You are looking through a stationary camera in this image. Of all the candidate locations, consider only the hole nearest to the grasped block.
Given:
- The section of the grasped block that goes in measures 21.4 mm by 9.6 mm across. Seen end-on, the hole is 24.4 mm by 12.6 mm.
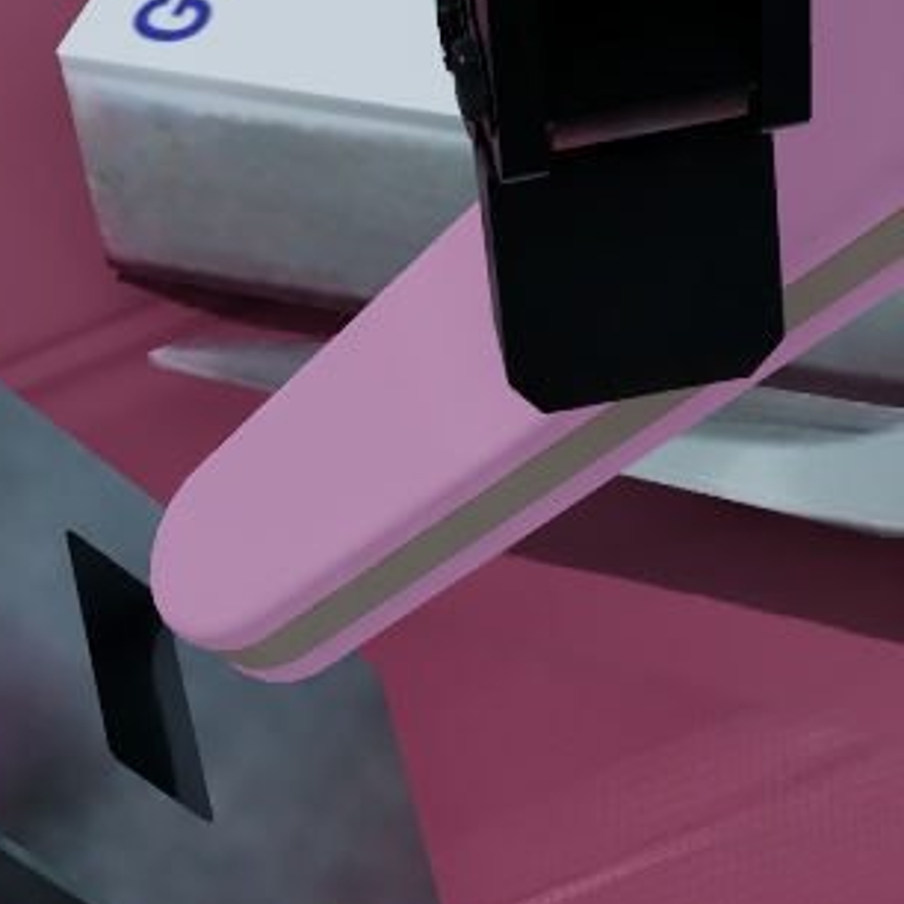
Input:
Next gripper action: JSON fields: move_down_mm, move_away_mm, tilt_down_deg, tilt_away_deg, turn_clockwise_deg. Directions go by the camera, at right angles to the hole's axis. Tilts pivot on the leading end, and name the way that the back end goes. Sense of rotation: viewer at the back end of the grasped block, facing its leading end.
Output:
{"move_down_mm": 1.0, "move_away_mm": 0.3, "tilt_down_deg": 4, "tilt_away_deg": 1, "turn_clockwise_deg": 5}
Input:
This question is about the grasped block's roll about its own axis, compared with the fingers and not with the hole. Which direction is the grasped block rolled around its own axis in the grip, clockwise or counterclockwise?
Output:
Counterclockwise
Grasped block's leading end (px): [189, 623]
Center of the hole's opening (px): [138, 674]
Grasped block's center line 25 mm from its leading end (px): [440, 425]
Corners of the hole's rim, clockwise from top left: [63, 524], [165, 598], [215, 828], [110, 756]
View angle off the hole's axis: 67.2°
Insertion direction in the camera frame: [-0.72, 0.49, 0.49]
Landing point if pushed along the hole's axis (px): [130, 664]
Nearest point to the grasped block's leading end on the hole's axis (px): [198, 633]
